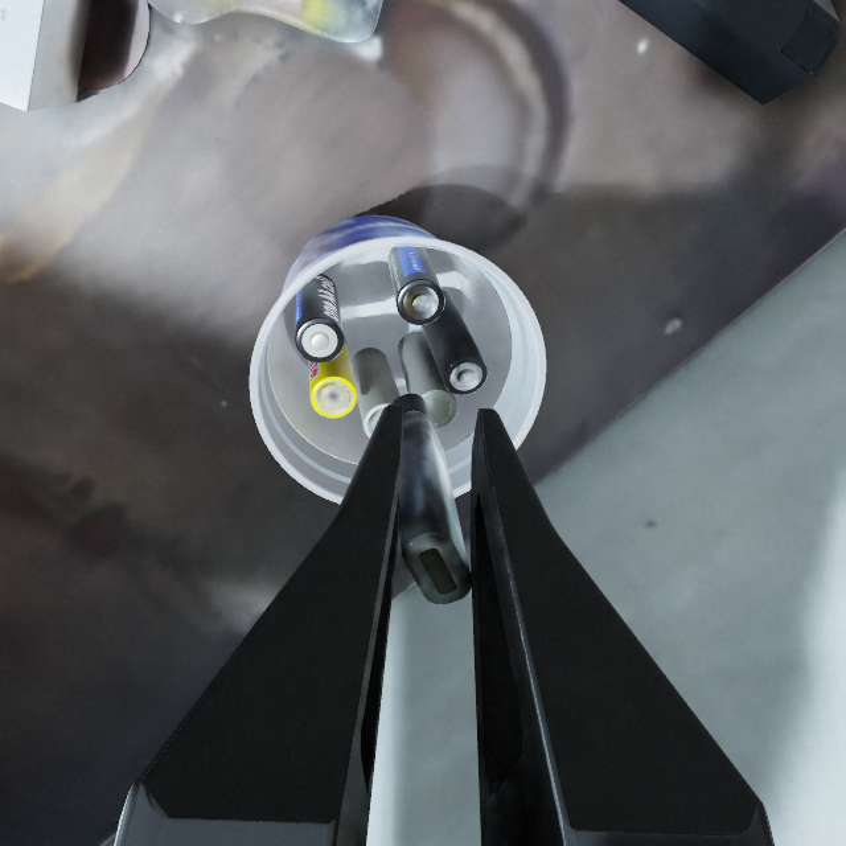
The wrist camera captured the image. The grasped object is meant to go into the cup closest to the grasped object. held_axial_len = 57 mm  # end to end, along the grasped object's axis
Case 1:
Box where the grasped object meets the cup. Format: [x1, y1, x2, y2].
[140, 110, 630, 600]
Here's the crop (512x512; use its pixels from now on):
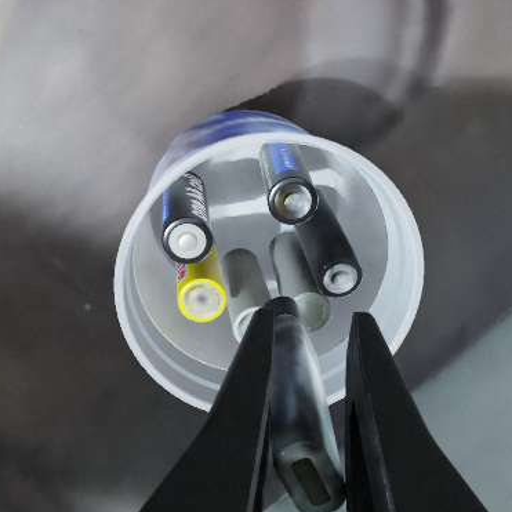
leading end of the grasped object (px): (286, 324)
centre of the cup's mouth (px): (274, 290)
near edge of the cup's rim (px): (225, 152)
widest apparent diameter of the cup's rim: 295 px
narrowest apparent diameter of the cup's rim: 265 px
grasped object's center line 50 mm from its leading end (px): (307, 456)
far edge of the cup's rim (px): (315, 404)
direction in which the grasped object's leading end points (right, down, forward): [-0.08, -0.48, 0.88]
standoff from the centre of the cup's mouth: 17.7 mm
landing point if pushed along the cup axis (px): (275, 294)
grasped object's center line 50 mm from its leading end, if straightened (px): (331, 450)
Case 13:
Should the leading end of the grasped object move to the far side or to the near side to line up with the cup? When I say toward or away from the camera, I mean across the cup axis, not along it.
near side
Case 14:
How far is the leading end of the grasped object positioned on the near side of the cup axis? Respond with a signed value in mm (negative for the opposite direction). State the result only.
-1.0
